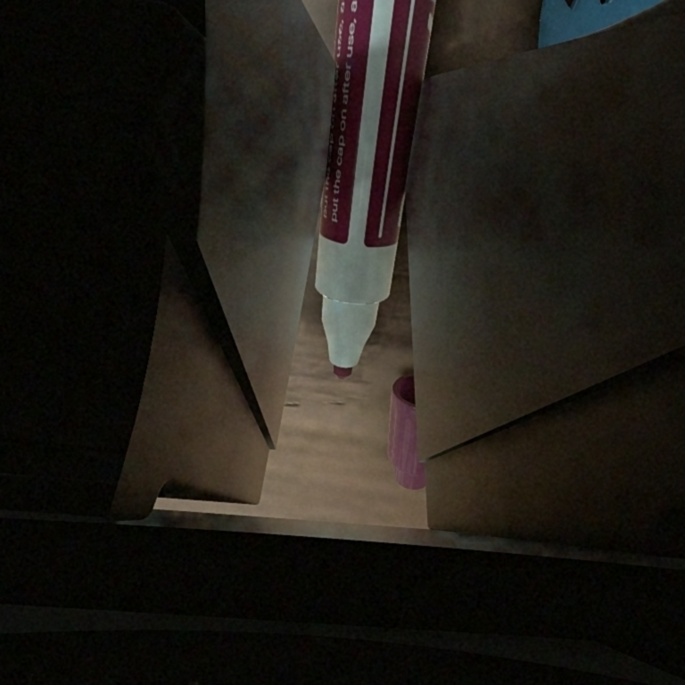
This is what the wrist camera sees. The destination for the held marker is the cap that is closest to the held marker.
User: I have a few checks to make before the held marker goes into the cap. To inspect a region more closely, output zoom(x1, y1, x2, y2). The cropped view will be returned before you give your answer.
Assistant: zoom(110, 160, 510, 560)
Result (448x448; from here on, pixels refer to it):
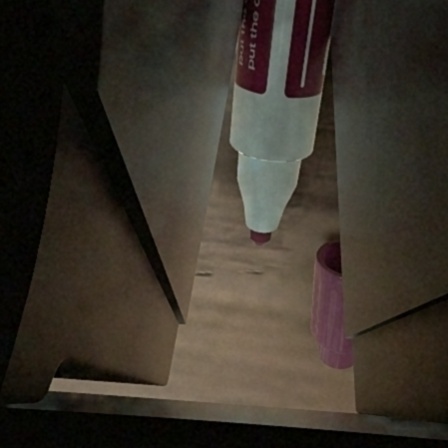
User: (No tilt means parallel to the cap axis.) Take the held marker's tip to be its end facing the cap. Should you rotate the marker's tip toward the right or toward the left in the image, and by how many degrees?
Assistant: Toward the right, 4°
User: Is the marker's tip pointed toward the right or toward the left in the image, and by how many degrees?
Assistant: Toward the left, 4°
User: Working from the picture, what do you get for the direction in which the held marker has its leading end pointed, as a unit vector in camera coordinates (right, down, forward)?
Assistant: [-0.10, 0.87, 0.48]
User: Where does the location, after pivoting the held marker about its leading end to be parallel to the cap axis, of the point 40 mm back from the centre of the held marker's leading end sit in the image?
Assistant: (266, 67)
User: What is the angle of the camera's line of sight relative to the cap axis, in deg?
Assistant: 56°
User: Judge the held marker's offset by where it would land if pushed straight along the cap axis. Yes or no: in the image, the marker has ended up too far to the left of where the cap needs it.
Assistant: Yes
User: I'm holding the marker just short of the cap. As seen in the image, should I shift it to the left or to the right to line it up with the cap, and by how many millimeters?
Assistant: To the right, 21.5 mm
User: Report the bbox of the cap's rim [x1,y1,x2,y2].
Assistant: [321, 241, 382, 276]
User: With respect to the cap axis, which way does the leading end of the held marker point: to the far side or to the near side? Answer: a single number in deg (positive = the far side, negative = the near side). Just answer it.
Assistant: -1
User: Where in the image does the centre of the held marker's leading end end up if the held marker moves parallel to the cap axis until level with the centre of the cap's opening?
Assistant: (259, 255)
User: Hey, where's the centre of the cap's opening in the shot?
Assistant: (351, 258)
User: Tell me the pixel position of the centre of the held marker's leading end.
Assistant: (259, 242)
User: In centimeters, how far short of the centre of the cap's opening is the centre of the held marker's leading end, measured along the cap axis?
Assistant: 0.35 cm
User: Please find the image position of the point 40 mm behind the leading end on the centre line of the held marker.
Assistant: (280, 68)
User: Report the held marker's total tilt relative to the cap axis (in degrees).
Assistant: 4°
